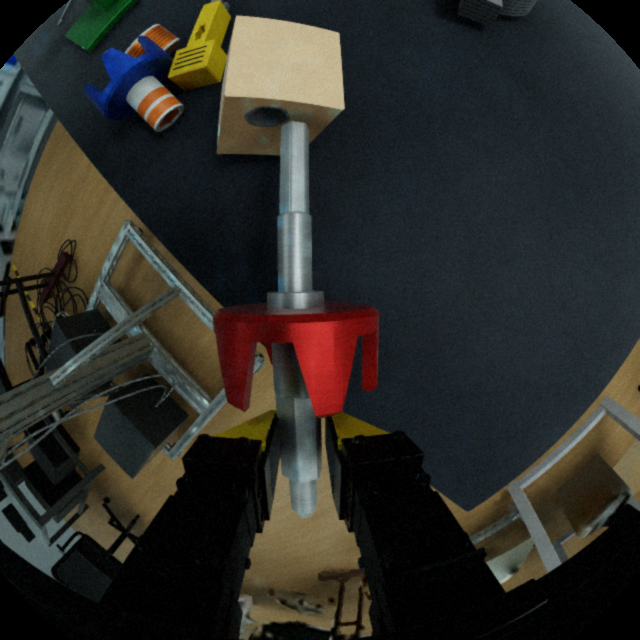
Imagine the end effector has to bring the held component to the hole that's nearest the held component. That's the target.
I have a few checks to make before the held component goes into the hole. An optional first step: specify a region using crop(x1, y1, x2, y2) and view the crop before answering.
crop(230, 100, 380, 250)
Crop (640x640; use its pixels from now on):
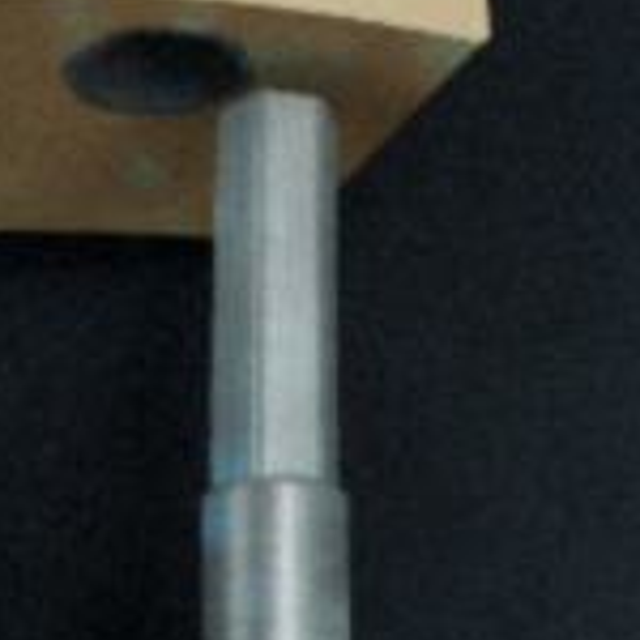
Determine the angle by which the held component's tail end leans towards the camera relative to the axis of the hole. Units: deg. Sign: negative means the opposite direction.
5.0
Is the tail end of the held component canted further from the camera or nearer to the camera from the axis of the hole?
nearer
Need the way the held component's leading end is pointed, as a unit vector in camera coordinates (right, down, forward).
[-0.01, -0.99, -0.13]
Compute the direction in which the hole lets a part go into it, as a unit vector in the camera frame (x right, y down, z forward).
[-0.02, -0.98, -0.21]
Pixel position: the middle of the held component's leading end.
[277, 113]
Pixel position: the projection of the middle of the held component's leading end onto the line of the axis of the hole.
[157, 118]
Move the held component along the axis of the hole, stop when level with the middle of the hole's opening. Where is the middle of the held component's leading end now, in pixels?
[277, 69]
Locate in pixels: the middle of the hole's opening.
[158, 73]
